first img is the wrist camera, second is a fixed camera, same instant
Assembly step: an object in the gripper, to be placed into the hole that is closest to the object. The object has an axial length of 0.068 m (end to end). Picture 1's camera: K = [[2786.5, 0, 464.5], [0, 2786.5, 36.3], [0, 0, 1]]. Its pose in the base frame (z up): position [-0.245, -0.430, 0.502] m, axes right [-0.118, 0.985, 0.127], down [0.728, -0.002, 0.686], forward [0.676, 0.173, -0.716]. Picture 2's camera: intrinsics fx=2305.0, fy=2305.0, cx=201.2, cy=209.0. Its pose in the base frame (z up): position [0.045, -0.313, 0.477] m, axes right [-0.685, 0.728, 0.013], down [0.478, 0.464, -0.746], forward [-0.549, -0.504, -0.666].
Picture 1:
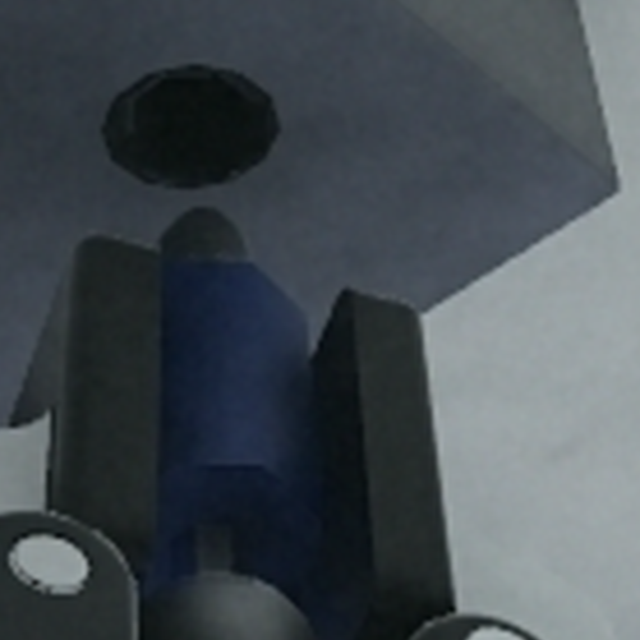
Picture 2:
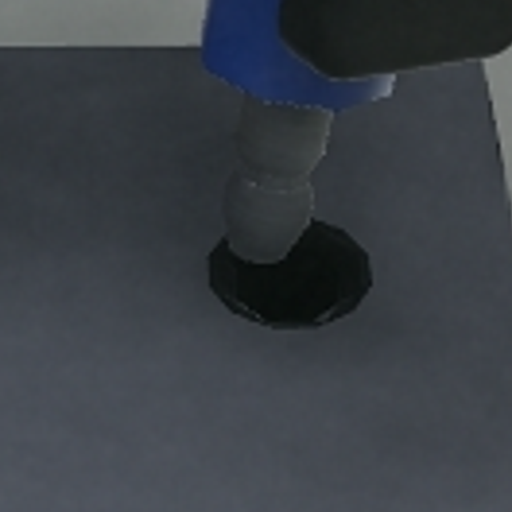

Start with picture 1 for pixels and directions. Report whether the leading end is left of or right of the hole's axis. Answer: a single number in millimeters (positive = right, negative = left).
+0.2
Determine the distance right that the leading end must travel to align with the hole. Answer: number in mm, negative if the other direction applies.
-0.2
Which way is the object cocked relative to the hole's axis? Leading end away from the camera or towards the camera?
away
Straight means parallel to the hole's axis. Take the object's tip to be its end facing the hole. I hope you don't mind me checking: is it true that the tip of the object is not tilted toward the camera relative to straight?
Yes
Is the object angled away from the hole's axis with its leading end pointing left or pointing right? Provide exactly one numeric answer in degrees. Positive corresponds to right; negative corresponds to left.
+2
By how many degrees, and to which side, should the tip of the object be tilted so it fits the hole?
2° to the left
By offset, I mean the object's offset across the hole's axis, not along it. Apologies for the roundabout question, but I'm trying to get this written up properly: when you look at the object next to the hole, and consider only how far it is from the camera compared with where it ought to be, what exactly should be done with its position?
Move it closer to the camera
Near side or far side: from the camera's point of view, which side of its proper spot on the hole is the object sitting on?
Far side
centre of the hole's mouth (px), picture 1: (191, 128)
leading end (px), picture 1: (202, 230)
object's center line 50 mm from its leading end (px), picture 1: (211, 592)
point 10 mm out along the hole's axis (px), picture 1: (197, 213)
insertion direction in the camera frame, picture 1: [-0.13, -0.69, 0.72]
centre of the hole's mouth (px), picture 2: (289, 270)
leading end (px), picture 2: (256, 252)
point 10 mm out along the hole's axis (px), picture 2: (293, 189)
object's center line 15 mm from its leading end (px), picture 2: (287, 99)
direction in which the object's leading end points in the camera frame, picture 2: [-0.17, 0.88, 0.45]
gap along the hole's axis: 6.7 mm
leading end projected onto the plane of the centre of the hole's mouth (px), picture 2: (254, 306)
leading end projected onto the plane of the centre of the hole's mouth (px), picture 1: (197, 174)
